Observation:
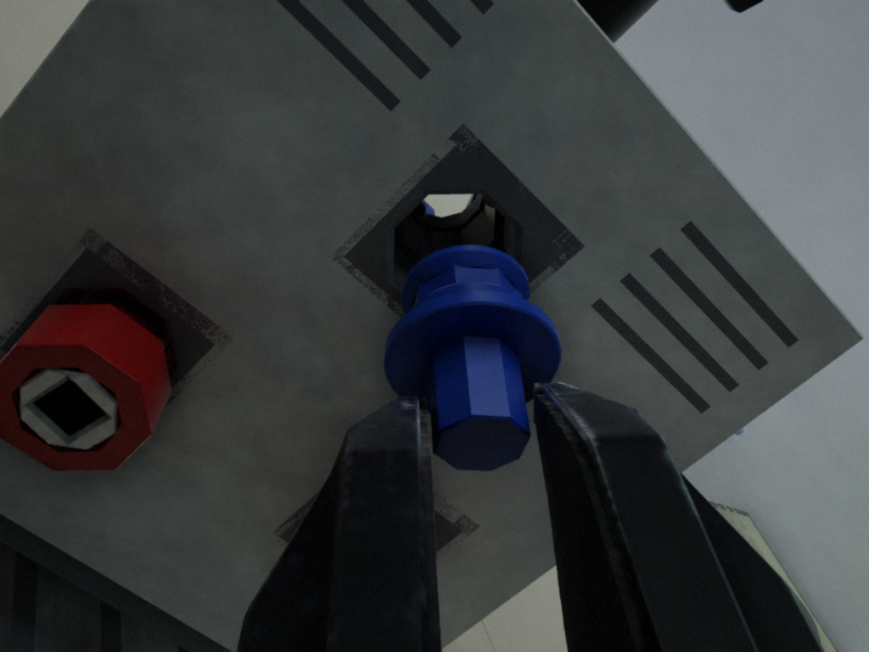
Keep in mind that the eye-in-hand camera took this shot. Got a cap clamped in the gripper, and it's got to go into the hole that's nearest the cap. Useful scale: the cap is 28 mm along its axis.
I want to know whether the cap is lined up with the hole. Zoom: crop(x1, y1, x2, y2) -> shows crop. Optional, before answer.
crop(250, 110, 700, 560)
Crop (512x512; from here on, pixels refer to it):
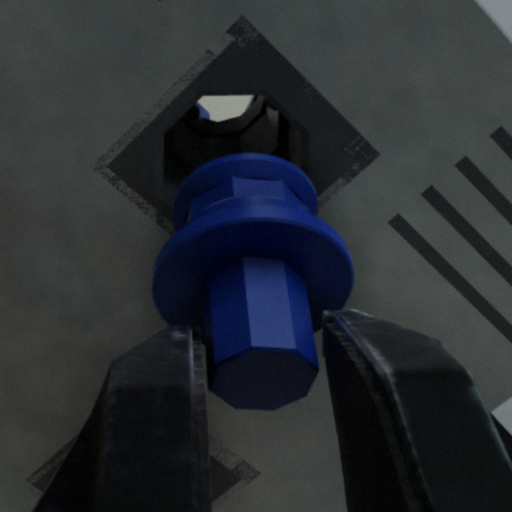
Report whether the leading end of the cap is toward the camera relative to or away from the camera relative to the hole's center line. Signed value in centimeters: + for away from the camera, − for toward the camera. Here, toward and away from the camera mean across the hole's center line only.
+0.03
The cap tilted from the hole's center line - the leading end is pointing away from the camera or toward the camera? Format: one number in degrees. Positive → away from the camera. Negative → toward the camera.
-18.7
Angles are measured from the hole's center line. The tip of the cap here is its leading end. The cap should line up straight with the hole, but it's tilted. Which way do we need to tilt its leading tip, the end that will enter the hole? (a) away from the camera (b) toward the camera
a
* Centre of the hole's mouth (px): (231,162)
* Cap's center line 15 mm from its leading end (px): (253,287)
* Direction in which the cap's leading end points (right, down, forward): [-0.05, -0.72, 0.69]
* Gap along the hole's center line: 1.07 cm
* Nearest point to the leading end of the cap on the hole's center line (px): (237,195)
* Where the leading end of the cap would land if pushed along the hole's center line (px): (237,164)
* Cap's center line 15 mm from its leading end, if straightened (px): (253,253)
